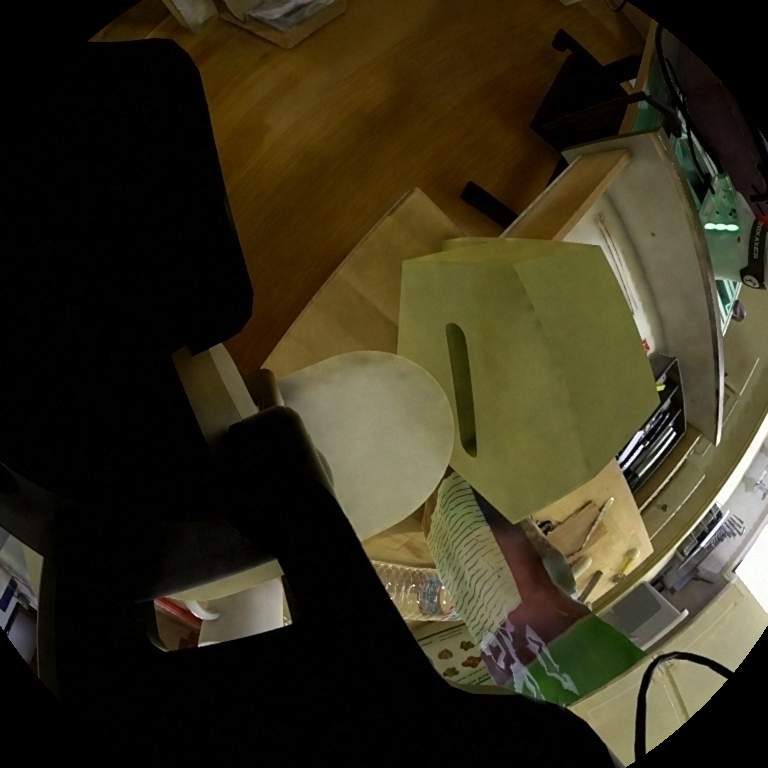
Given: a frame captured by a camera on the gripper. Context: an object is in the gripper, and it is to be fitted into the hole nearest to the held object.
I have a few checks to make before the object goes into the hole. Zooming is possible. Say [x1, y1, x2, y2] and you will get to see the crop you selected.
[310, 230, 630, 550]
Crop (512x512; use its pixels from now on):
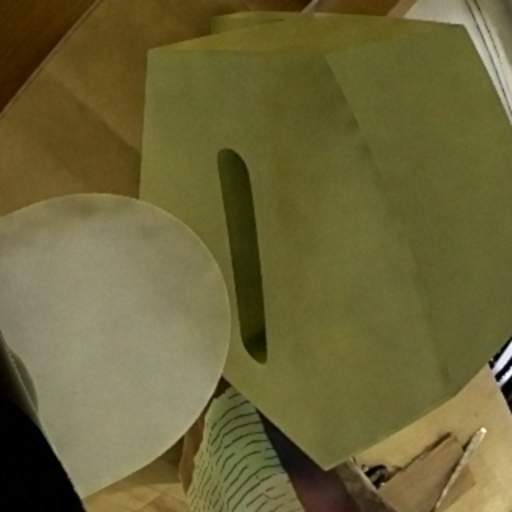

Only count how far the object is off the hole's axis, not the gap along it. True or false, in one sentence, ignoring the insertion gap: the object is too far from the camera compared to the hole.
False, it is not too far from the camera.

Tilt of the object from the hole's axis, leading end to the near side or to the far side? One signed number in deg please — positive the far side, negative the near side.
0.6

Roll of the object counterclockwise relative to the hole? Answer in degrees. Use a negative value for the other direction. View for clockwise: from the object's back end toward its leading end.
3.7

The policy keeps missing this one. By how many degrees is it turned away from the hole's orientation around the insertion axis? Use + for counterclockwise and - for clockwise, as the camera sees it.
3.7°

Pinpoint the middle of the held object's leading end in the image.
(223, 291)

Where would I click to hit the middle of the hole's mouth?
(246, 267)

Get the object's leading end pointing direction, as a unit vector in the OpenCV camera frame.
[0.88, -0.39, 0.29]

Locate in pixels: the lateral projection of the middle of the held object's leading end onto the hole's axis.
(186, 297)

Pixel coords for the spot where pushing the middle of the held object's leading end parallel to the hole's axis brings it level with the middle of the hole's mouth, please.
(289, 257)
